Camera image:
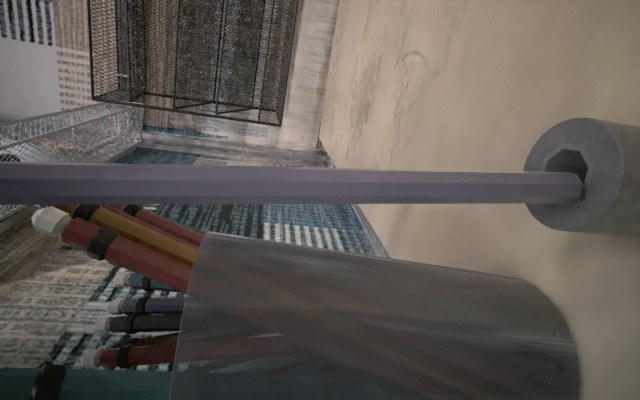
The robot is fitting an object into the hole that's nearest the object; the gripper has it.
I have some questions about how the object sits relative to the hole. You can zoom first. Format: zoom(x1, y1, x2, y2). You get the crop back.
zoom(400, 60, 640, 300)
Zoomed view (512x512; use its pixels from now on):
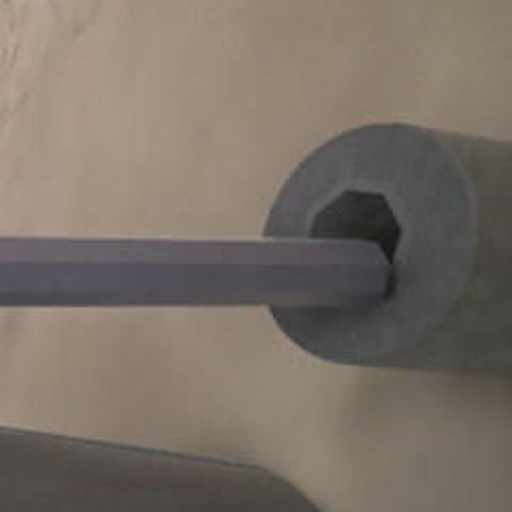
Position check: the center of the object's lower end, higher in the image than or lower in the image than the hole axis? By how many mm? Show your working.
Leading end at (364, 272), hole at (349, 243)
Gap along the axis ≈ 1.4 mm
Pushed straight in, it lands at (375, 273)
Its miss has a component of 26.2 px down in the image
Scale that way ≈ 9.3 px/mm
Offset = 26.2 / 9.3 = 2.8 mm
Answer: Lower, 2.8 mm
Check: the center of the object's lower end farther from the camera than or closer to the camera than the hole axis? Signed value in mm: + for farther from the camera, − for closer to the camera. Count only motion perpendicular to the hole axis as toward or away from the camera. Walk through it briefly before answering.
Leading end at (364, 272), hole at (349, 243)
Gap along the axis ≈ 1.4 mm
Pushed straight in, it lands at (375, 273)
Its miss has a component of 32.7 px closer to the camera
Scale that way ≈ 7.93 px/mm
Offset = 32.7 / 7.93 = 4.1 mm
Answer: -4.1
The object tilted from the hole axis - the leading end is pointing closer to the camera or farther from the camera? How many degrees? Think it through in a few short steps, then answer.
Leading end at (364, 272)
30 mm back along its center line: (110, 270)
If it were straight, that would be at (107, 239)
The difference has a component of 6.5 px closer to the camera
At about 5.46 px/mm, that's 6.5 / 5.46 = 1.2 mm
Its tail end leans asin(1.2 / 30) = 2° that way, so its leading end points farther from the camera
Answer: Farther, 2 deg
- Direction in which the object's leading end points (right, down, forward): [0.98, 0.00, 0.20]
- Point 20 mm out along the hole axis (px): (189, 222)
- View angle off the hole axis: 46 deg
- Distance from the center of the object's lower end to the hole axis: 5.0 mm
